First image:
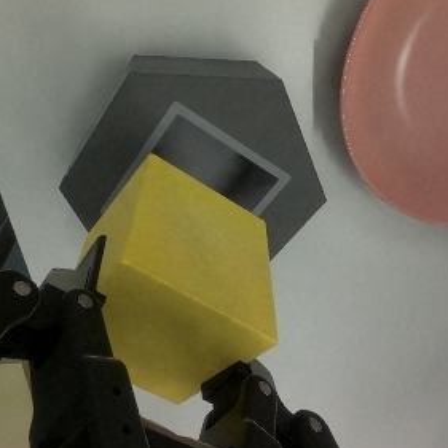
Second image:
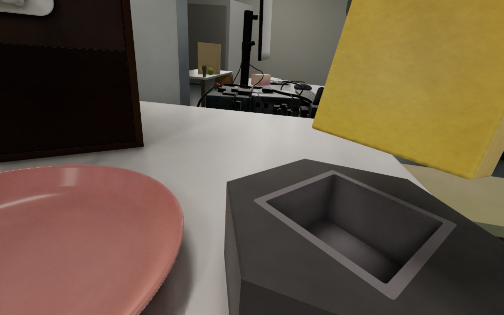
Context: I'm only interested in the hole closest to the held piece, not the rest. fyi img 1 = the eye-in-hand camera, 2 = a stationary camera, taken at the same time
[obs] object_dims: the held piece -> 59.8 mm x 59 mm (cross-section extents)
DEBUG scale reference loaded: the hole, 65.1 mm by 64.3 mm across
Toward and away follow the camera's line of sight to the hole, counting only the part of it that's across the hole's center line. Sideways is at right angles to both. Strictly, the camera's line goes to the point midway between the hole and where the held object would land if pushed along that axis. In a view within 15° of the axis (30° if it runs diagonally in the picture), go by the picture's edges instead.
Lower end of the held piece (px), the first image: (172, 228)
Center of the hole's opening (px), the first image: (193, 195)
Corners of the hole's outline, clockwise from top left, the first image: (177, 113), (279, 179), (207, 263), (110, 210)
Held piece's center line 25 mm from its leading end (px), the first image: (166, 268)
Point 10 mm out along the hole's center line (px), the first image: (195, 203)
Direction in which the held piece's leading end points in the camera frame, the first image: [0.14, -0.61, 0.78]
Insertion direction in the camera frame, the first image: [0.00, -0.44, 0.90]
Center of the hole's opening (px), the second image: (352, 211)
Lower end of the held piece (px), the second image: (399, 152)
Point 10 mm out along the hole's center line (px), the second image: (356, 195)
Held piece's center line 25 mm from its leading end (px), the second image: (422, 97)
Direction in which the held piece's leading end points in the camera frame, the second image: [-0.26, 0.94, 0.23]
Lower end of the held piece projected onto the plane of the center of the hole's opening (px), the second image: (379, 218)
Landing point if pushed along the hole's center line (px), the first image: (169, 194)
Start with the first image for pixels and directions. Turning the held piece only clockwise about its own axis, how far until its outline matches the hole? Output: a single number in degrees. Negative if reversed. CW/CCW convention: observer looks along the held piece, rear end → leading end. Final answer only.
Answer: 0
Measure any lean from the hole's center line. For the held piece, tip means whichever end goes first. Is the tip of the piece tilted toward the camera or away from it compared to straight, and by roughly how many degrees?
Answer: Toward the camera, 10°
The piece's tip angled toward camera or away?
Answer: toward
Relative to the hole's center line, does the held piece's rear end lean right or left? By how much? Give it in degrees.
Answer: 9° left
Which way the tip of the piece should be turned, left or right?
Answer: It should be turned to the left.
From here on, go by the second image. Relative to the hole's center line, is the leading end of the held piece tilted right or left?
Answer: Left
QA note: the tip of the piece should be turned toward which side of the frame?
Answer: Right
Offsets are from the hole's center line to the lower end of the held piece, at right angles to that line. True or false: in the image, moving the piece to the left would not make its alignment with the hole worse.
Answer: True
